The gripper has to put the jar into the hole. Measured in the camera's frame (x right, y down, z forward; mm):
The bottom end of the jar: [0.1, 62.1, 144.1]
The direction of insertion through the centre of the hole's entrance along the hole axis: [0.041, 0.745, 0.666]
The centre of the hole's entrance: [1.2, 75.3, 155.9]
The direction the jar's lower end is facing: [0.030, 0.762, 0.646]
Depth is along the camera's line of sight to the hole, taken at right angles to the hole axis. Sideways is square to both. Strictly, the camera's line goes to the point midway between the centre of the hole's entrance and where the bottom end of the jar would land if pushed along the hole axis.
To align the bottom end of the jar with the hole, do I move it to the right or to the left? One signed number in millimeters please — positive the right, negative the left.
0.4
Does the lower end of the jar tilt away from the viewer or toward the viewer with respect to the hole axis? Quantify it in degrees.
1° toward
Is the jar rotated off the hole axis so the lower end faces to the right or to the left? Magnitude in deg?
1° left
